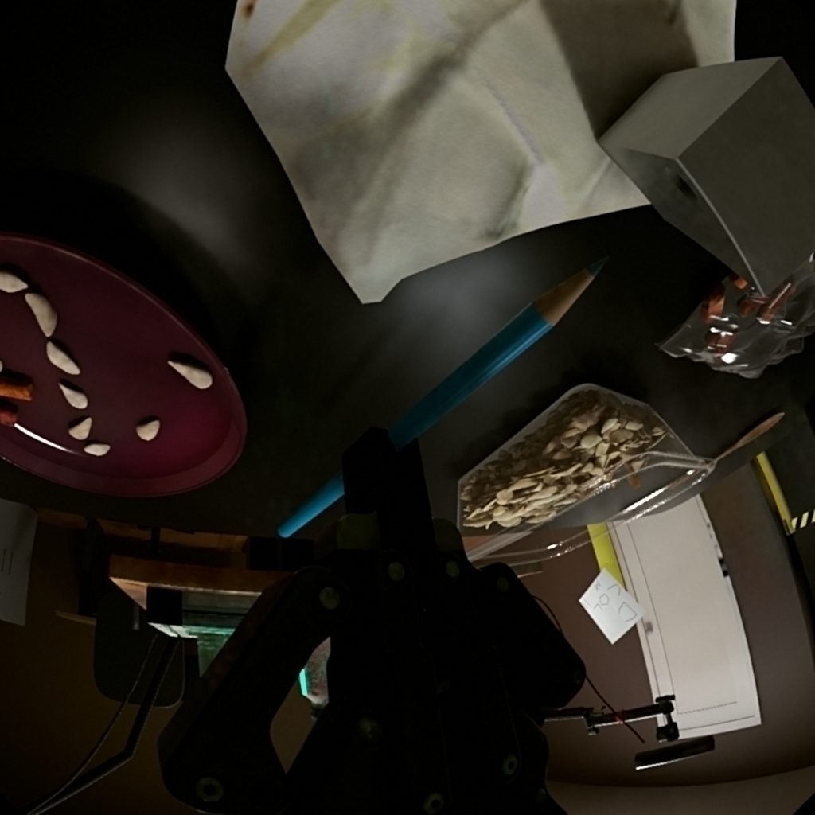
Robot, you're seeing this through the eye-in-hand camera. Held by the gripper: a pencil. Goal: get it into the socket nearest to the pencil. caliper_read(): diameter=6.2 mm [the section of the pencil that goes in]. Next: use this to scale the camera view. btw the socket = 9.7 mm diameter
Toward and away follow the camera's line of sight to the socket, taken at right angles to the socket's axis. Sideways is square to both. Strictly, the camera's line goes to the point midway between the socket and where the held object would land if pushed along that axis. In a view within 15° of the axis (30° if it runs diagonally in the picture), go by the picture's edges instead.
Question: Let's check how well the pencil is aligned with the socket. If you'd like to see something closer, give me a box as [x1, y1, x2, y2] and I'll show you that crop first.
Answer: [520, 120, 780, 380]
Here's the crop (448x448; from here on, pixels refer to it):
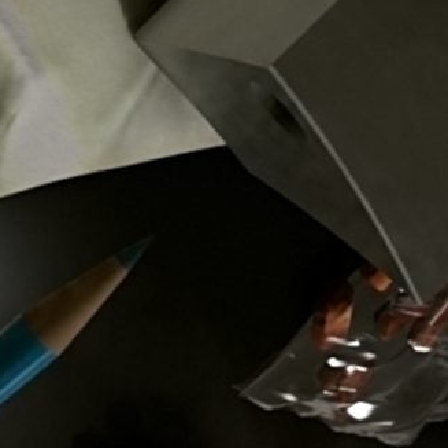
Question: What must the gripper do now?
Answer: Move the pencil 2 mm to the far side. Then slide it straight in.
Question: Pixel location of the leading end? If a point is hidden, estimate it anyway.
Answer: (156, 232)
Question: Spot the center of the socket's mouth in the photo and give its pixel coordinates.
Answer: (279, 113)
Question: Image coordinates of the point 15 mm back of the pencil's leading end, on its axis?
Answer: (69, 308)
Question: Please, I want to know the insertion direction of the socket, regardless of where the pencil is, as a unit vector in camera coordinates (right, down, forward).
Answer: [0.56, -0.54, -0.63]
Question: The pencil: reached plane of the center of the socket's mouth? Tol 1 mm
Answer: no
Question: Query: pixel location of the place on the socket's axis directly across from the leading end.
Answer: (154, 230)
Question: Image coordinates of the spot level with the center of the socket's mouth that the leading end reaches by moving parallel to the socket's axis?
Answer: (283, 113)
